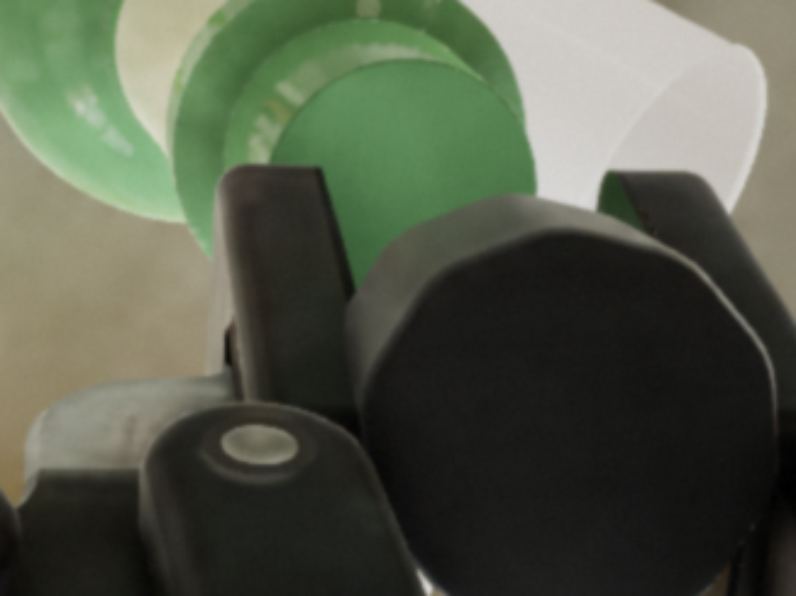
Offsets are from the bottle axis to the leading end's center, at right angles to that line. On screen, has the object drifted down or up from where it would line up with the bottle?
Down

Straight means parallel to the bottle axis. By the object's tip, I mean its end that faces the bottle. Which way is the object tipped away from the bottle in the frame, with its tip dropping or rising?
dropping

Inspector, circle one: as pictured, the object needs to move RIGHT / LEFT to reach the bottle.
Right

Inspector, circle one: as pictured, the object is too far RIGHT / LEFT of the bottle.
Left

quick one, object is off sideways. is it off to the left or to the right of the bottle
to the left

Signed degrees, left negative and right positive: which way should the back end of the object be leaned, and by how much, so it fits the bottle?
+6.6°

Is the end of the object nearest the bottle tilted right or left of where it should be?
right
